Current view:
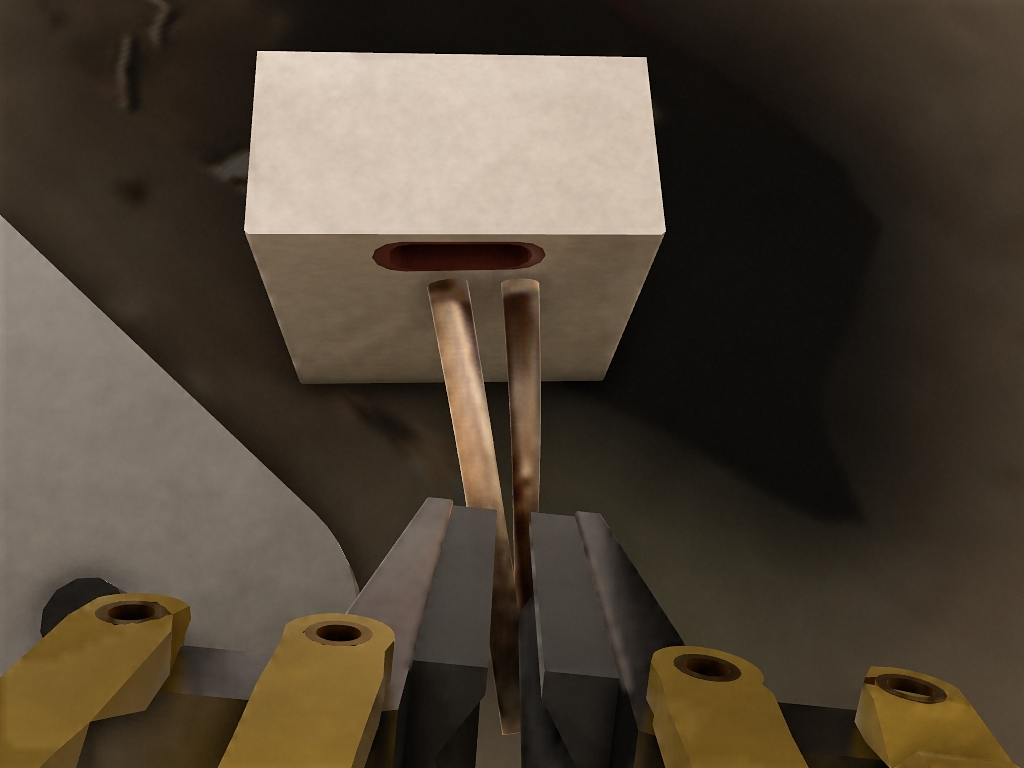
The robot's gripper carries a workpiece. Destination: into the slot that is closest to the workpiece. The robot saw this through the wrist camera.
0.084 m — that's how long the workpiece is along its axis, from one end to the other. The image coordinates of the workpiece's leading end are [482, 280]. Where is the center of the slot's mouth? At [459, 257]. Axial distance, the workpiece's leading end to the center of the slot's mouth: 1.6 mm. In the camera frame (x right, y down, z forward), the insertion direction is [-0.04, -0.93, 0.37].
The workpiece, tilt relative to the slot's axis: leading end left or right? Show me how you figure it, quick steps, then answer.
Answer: Leading end at [482, 280]
50 mm back along its center line: [509, 527]
If it were straight, that would be at [490, 530]
The difference has a component of 18.5 px right
At about 5.65 px/mm, that's 18.5 / 5.65 = 3.3 mm
Its back end leans asin(3.3 / 50) = 4° that way, so its leading end points left
=> Left
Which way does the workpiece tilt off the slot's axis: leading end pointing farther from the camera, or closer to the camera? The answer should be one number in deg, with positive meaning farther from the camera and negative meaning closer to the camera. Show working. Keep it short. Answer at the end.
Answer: If it were straight, the workpiece would be seen about 62° from end-on
It's seen about 60° from end-on
Its back end leans 62 - 60 = 2° closer to the camera, so its leading end points farther from the camera
=> 2
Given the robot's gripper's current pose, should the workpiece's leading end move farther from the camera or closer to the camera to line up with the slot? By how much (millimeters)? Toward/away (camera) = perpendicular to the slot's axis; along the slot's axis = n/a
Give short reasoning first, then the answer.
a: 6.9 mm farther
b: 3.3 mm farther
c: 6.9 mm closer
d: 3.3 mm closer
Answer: Leading end at [482, 280], slot at [459, 257]
Gap along the axis ≈ 1.6 mm
Pushed straight in, it lands at [482, 273]
Its miss has a component of 17.1 px farther from the camera
Scale that way ≈ 2.48 px/mm
Offset = 17.1 / 2.48 = 6.9 mm
=> c
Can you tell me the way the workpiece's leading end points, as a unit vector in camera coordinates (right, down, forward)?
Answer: [-0.10, -0.91, 0.40]
